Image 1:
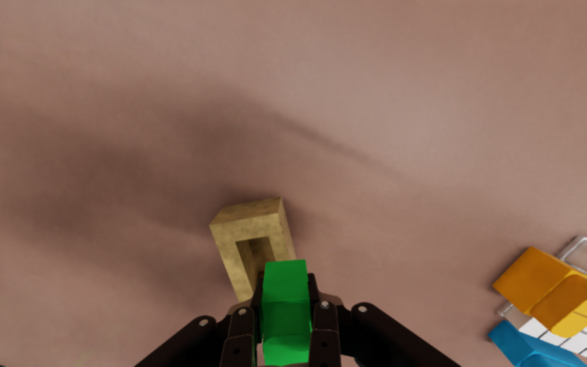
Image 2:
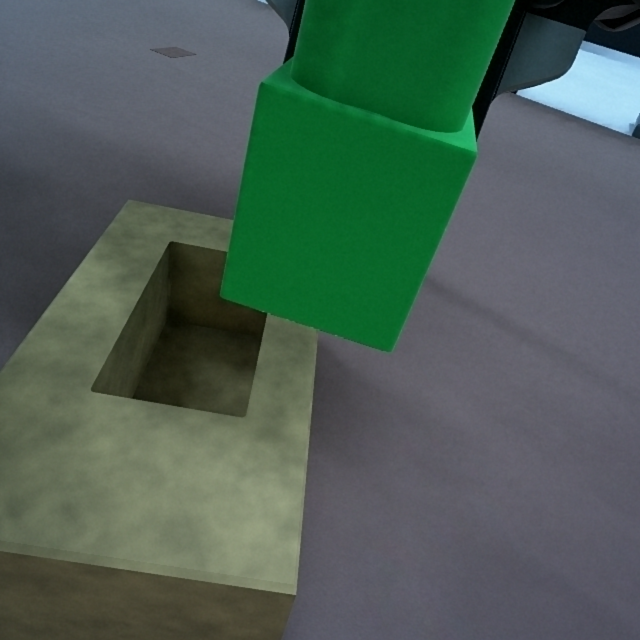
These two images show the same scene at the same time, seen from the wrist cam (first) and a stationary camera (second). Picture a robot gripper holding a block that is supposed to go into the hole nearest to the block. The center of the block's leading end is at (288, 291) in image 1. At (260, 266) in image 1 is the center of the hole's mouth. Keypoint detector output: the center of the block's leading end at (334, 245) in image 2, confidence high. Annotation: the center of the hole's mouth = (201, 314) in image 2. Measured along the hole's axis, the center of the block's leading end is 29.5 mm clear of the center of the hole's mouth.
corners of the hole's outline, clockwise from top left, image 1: (235, 241), (268, 235), (283, 288), (253, 293)
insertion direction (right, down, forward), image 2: [-0.19, 0.78, 0.59]

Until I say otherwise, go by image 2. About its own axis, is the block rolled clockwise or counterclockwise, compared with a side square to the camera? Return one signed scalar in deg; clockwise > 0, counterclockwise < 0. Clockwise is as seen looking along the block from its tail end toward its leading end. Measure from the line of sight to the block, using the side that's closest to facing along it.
+1.4
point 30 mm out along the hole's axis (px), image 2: (210, 206)
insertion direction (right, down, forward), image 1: [0.02, -0.33, 0.94]
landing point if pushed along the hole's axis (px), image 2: (310, 348)
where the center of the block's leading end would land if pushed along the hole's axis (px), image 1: (289, 266)
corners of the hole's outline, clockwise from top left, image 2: (170, 240), (278, 261), (245, 418), (89, 391)

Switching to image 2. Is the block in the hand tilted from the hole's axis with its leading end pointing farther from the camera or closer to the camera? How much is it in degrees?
closer, 0.2 degrees

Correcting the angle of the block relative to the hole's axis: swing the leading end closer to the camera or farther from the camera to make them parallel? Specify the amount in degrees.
farther, 0.2 degrees
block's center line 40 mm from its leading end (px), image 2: (395, 51)
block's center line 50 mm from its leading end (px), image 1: (289, 359)

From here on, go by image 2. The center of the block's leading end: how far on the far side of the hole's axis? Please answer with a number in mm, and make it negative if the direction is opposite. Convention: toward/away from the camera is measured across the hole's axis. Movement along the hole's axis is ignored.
-6.7
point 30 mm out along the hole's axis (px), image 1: (254, 291)

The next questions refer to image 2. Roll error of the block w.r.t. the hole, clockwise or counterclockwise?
clockwise

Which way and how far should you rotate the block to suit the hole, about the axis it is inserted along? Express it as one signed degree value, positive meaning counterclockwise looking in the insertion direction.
+8.2°

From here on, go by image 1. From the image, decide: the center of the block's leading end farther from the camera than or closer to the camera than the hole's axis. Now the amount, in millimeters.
closer, 4.5 mm

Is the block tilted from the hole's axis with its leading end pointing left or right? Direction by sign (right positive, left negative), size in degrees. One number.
-3.2
